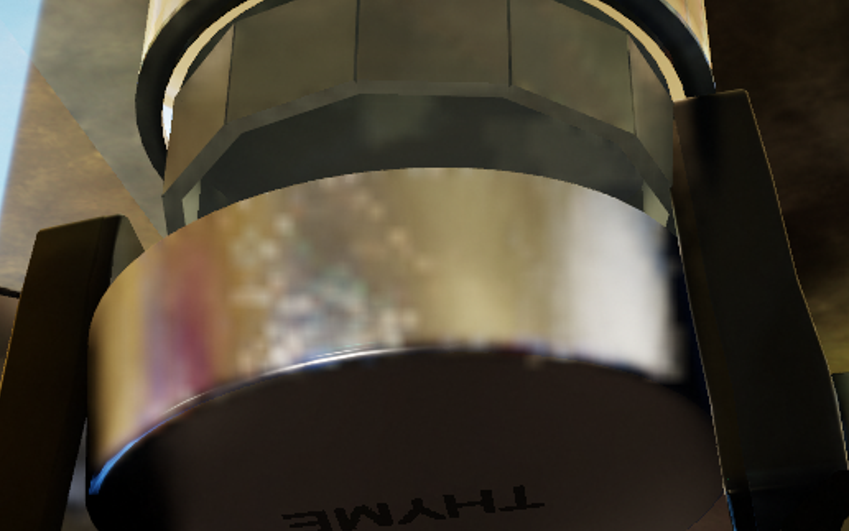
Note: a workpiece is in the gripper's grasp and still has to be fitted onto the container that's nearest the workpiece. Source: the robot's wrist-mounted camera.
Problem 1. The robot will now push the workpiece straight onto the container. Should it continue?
Not yet. Swing the workpiece's tail end 6° left, pivoting on its leading end. Move the workpiece 1.6 mm right and 3.2 mm to the near side. Then guide it straight on.
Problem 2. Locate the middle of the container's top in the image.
[421, 243]
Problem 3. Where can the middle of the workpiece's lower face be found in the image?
[397, 340]
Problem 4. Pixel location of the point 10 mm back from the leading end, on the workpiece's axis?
[410, 470]
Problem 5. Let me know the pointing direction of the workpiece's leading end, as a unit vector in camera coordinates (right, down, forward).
[-0.07, -0.82, 0.56]
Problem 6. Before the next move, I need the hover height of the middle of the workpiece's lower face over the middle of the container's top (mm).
6.2 mm
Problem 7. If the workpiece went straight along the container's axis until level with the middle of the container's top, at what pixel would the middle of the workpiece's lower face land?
[399, 267]
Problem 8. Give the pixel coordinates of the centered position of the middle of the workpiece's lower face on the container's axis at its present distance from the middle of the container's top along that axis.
[421, 317]
